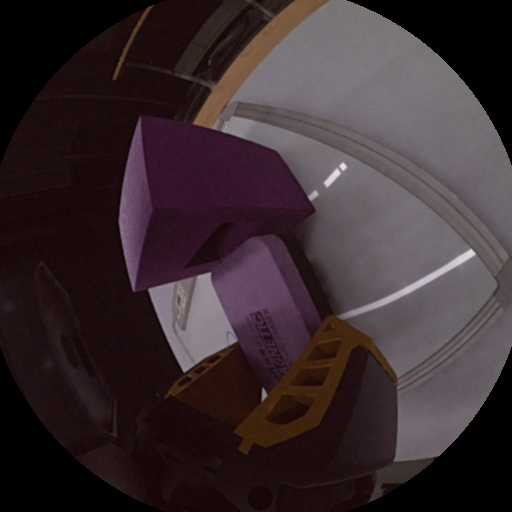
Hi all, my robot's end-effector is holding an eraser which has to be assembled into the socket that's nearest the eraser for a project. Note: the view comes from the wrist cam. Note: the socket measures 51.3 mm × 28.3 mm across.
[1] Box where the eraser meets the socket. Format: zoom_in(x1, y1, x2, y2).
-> zoom_in(100, 170, 370, 440)
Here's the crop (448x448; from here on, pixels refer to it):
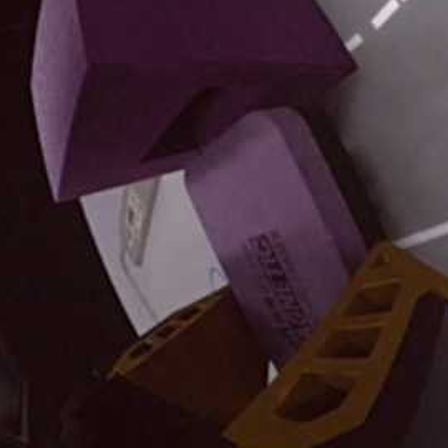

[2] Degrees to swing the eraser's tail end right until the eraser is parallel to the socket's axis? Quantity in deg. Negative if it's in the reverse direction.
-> 0

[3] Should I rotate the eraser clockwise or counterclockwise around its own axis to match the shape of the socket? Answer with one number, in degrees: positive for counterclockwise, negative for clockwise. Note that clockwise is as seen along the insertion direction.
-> 2

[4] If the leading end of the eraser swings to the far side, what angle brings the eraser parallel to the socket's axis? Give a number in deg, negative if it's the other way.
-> 0

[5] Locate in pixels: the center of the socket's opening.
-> [199, 126]

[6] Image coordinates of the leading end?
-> [241, 131]

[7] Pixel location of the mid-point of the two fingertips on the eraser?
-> [314, 268]

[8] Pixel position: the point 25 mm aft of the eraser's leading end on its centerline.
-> [274, 200]

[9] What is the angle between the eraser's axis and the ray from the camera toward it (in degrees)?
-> 76

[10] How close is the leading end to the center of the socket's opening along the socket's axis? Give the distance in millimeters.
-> 7.4 mm

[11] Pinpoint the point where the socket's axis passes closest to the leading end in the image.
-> [207, 146]

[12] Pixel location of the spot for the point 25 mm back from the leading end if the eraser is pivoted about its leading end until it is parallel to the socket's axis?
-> [273, 200]

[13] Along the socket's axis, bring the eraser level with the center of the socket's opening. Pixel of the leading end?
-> [233, 112]
